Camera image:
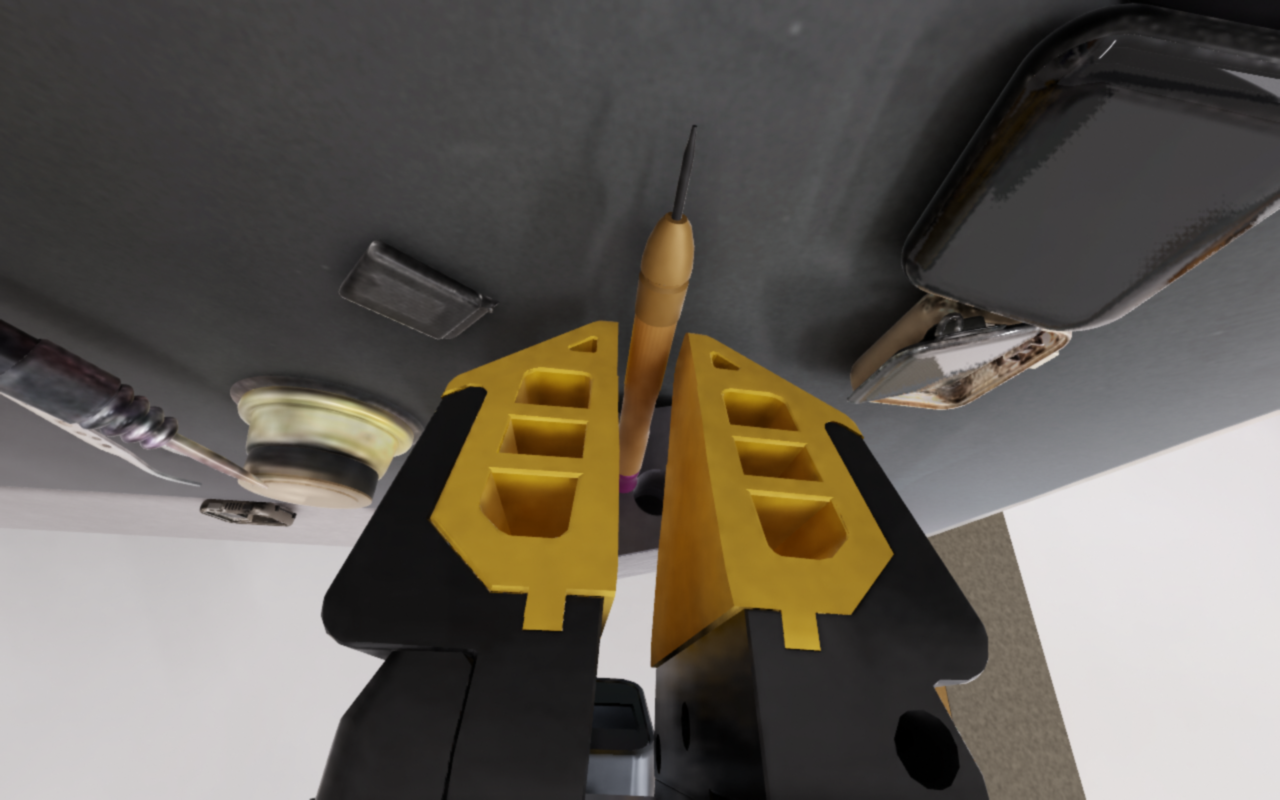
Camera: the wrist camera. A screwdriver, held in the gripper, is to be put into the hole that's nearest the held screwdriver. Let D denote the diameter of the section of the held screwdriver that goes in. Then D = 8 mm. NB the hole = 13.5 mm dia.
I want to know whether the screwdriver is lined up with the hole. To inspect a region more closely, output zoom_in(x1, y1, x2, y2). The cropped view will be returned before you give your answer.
zoom_in(500, 410, 700, 610)
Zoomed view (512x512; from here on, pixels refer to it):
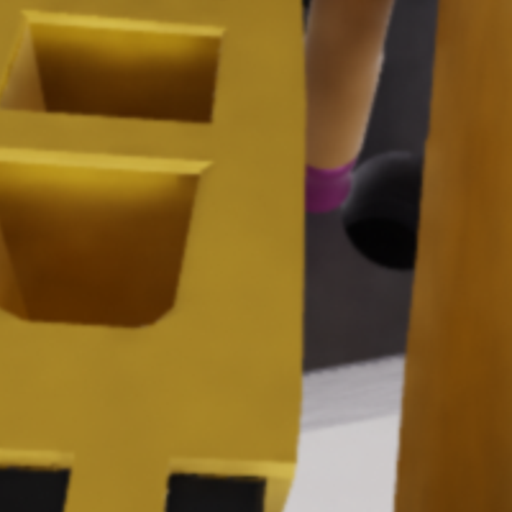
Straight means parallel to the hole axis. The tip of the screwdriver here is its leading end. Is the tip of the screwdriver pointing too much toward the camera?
Yes
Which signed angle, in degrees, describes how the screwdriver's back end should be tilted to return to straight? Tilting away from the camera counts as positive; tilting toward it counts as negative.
-13°
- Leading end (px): (315, 184)
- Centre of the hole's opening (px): (401, 209)
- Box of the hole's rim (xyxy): [340, 151, 461, 270]
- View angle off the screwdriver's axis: 30 degrees
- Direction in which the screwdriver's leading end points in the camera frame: [-0.13, 0.63, 0.77]
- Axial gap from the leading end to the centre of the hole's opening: 1.6 mm
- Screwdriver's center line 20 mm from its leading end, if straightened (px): (326, 122)
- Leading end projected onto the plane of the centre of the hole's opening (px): (314, 188)
